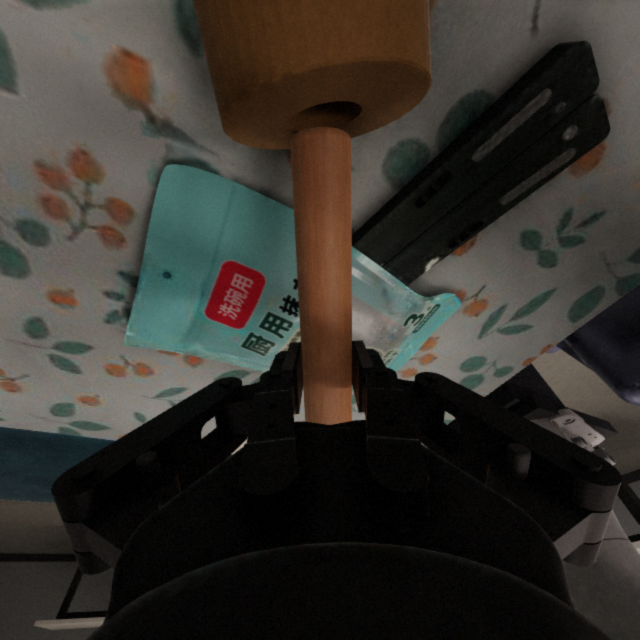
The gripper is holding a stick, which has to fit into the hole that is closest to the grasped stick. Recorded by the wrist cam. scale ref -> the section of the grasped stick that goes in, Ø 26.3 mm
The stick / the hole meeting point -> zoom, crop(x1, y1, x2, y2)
crop(200, 10, 530, 340)
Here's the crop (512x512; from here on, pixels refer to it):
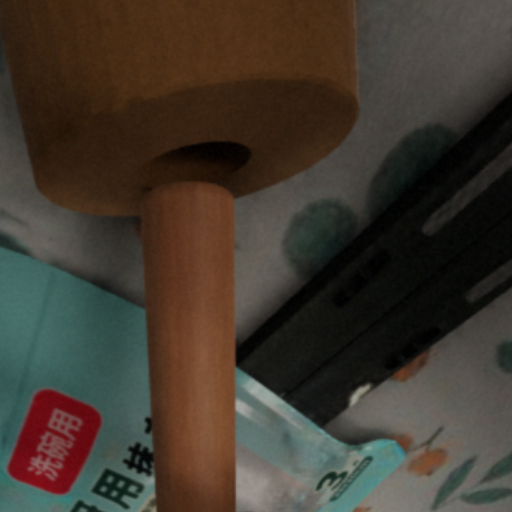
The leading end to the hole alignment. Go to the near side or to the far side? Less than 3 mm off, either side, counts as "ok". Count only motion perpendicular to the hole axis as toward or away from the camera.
near side
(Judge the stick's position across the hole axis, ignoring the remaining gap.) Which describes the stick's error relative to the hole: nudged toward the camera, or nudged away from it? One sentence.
It's nudged away from the camera.
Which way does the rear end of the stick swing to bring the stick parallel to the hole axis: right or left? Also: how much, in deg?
8 degrees right
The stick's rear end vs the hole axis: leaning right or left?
left
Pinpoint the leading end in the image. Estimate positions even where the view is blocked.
(187,194)
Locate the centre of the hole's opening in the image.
(193,168)
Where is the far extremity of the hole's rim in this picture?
(195,186)
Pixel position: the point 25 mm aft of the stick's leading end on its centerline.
(189,292)
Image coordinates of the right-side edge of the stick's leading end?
(232,192)
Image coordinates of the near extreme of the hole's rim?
(190,144)
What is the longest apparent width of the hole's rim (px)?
117
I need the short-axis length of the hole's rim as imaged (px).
41
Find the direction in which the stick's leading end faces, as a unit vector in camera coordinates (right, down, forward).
[-0.03, -0.95, -0.30]
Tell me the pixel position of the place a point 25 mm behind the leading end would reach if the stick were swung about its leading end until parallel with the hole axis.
(201,291)
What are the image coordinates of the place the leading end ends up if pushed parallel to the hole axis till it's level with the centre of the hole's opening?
(185,182)
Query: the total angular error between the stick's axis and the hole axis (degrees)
8
